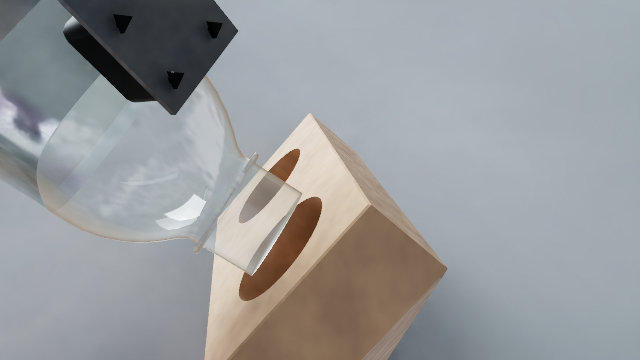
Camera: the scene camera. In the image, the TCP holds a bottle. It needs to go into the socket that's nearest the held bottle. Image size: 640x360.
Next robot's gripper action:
Tilt the bottle's back end 6° toward the top of the picture and 13° to the near side, pivoting on its leading end. Shift the bottle 3.0 mm toward the bottom of the picture and 7.0 mm to the far side. Then slide it straight in.
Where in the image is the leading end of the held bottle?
(277, 233)
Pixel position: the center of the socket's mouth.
(279, 247)
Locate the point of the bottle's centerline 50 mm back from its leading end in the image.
(150, 155)
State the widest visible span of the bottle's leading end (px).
97 px
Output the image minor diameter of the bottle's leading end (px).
5 px
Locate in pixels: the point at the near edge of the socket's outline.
(295, 259)
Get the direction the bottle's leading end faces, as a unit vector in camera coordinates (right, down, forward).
[0.85, 0.53, 0.07]
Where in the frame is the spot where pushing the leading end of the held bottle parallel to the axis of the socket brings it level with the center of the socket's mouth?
(289, 243)
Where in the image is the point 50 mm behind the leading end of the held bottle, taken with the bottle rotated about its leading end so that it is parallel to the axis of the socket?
(157, 141)
